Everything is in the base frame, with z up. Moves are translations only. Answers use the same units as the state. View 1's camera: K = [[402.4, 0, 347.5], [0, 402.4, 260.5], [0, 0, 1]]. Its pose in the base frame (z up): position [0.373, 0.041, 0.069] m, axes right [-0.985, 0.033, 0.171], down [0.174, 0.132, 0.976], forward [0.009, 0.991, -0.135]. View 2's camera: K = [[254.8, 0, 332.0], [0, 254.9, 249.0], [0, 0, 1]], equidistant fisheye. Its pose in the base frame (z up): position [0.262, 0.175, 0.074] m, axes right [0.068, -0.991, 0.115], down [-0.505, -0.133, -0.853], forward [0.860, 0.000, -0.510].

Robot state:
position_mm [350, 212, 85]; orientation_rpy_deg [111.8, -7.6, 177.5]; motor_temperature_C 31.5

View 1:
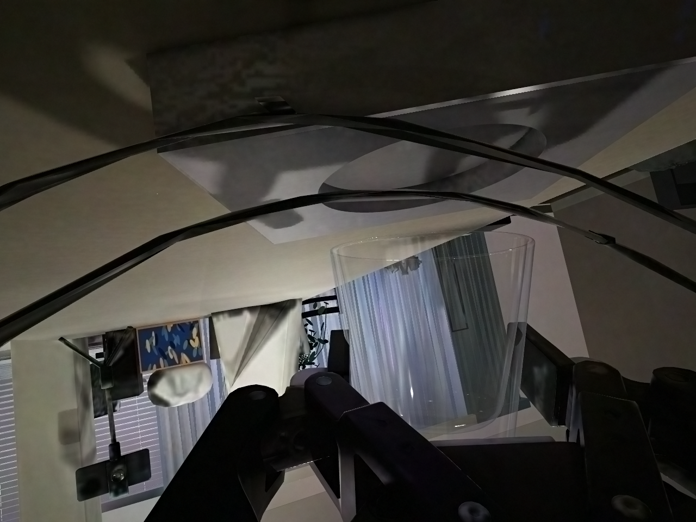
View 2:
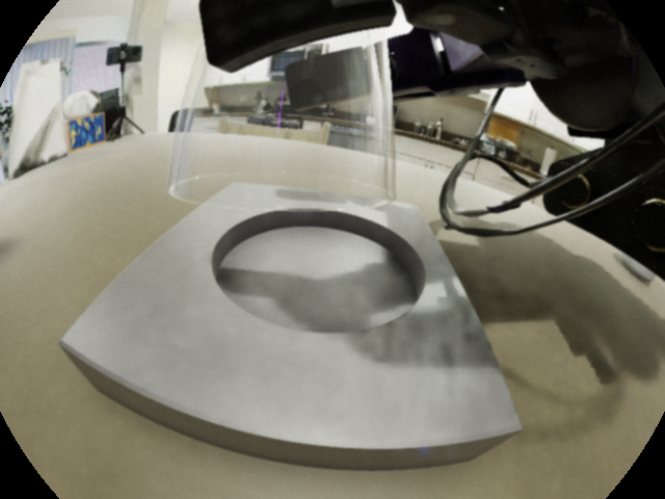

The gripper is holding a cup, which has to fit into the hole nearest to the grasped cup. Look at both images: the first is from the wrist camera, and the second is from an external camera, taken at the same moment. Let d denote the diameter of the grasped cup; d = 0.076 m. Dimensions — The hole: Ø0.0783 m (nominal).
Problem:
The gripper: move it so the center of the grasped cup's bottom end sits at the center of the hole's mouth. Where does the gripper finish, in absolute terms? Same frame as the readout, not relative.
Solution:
[348, 196, 63]
